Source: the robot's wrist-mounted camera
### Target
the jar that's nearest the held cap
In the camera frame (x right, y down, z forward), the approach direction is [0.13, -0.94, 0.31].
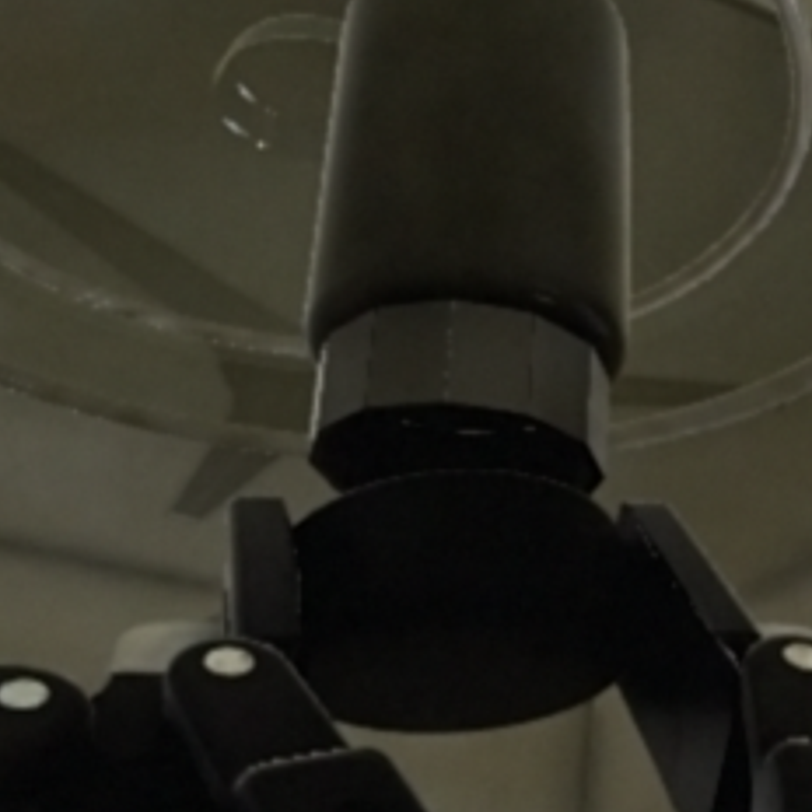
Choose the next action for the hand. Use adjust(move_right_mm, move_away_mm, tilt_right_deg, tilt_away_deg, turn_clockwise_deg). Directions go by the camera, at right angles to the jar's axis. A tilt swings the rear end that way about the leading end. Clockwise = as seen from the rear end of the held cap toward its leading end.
adjust(0.0, -3.9, -9, 6, 0)
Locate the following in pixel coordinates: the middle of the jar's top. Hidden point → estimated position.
[455, 469]
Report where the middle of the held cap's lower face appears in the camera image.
[448, 550]
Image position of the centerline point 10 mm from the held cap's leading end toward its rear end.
[454, 624]
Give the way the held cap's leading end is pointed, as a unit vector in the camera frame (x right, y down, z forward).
[0.00, -0.90, 0.43]
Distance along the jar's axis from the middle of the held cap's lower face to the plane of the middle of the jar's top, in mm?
9.2 mm
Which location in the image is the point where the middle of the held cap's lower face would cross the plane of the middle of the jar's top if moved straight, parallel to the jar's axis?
[454, 482]
